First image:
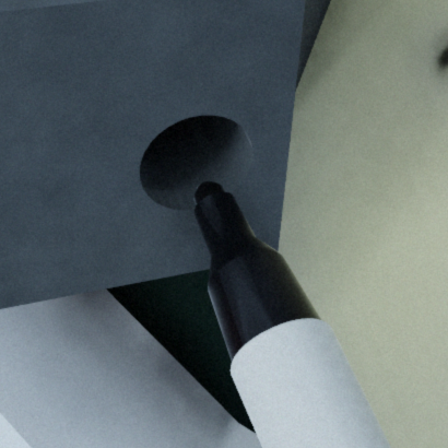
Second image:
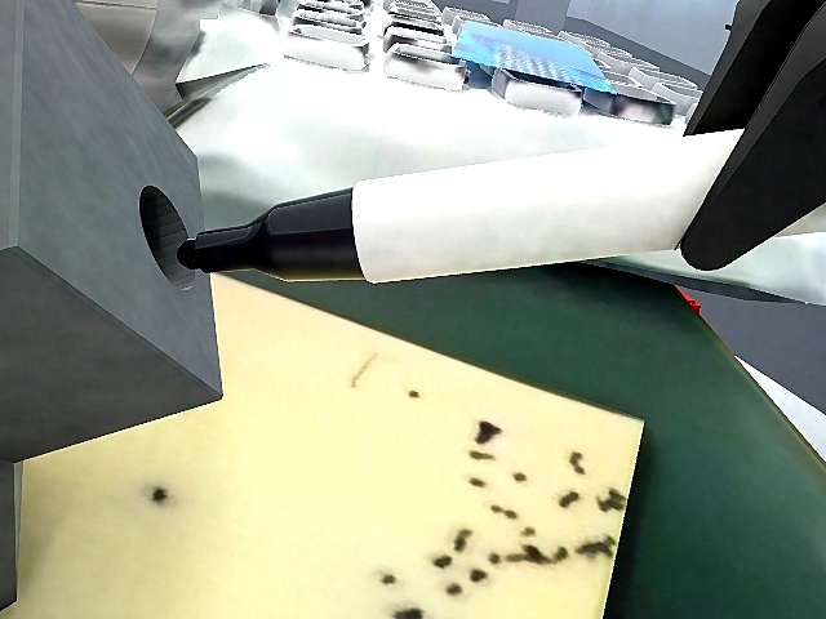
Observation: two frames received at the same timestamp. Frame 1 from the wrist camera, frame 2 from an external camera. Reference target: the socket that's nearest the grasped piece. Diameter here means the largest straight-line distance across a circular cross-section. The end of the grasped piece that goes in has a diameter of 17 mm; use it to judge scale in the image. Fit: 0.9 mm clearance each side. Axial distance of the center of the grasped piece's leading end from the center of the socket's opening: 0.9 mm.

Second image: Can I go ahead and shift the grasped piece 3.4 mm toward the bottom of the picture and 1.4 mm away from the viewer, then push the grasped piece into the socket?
No. That move goes the wrong way. Tilt the grasped piece's rear end 10° toward the top of the picture and 3° away from the viewer, pivoting on its leading end. Move the grasped piece 3.4 mm toward the top of the picture and 1.4 mm away from the viewer. Then slide it straight in.
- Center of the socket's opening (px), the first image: (197, 164)
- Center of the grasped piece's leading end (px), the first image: (204, 184)
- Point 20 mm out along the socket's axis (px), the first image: (236, 251)
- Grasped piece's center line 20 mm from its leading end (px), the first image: (250, 283)
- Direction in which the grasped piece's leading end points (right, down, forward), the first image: [-0.39, -0.86, 0.33]
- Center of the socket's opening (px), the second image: (168, 238)
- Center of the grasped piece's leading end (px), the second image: (178, 256)
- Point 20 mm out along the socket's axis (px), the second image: (276, 202)
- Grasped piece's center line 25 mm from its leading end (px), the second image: (319, 238)
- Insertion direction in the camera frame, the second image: [-0.95, 0.30, 0.11]
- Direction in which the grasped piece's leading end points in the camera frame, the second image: [-0.99, 0.11, 0.13]
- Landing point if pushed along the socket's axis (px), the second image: (173, 257)
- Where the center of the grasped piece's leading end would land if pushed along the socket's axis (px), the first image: (202, 180)
